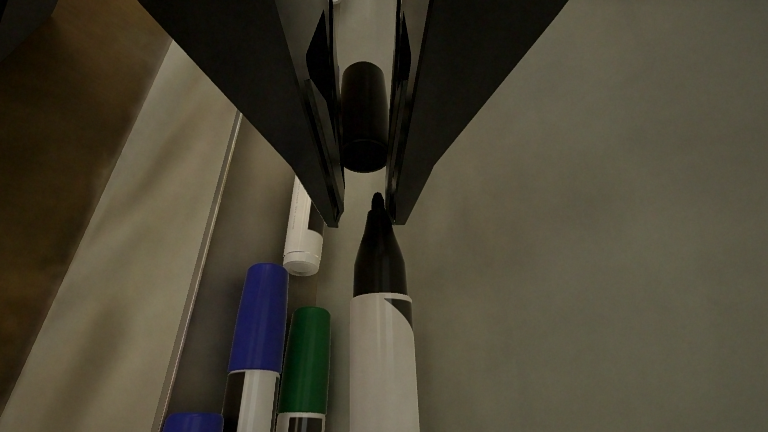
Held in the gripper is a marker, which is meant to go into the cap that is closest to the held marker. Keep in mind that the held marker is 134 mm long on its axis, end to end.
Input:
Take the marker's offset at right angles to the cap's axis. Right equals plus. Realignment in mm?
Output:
-4.3 mm
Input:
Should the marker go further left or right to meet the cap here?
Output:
left
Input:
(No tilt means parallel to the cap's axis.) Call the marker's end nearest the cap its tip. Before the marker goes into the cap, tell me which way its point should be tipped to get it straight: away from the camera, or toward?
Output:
Away
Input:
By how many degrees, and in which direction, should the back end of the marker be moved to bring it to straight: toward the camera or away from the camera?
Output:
7°, toward the camera
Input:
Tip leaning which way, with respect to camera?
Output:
Toward the camera.
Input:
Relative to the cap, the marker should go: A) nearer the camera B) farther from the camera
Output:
A
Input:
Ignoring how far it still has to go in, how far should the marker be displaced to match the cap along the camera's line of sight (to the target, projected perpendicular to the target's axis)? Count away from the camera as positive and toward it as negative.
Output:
-3.0 mm
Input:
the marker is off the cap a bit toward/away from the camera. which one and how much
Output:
away, 3.0 mm
